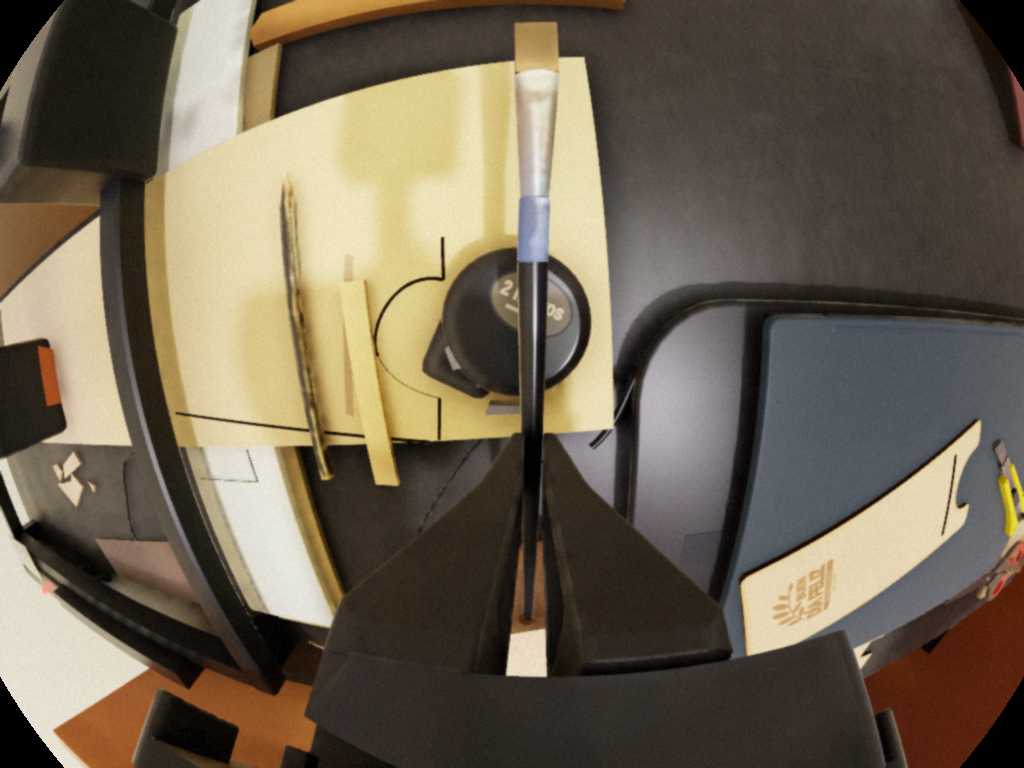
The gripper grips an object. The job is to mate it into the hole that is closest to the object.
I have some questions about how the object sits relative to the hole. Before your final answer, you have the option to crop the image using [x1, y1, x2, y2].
[480, 570, 580, 670]
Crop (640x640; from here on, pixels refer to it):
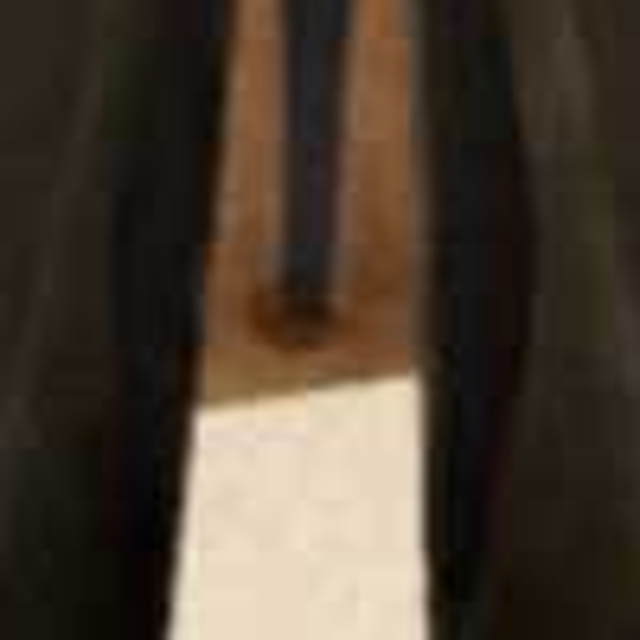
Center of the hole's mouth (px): (296, 314)
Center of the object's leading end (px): (307, 302)
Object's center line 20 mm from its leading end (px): (316, 85)
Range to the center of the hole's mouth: 16.6 cm
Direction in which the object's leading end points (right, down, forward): [0.00, 0.95, 0.32]
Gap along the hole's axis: 1.2 mm
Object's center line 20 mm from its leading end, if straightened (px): (318, 68)
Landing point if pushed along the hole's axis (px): (307, 315)

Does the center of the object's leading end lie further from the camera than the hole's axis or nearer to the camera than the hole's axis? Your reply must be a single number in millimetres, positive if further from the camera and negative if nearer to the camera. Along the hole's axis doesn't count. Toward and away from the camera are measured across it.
0.0

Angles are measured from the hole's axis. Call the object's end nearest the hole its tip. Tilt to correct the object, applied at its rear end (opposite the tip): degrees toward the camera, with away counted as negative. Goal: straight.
-4°

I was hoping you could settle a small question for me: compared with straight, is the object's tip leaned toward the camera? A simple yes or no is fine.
No
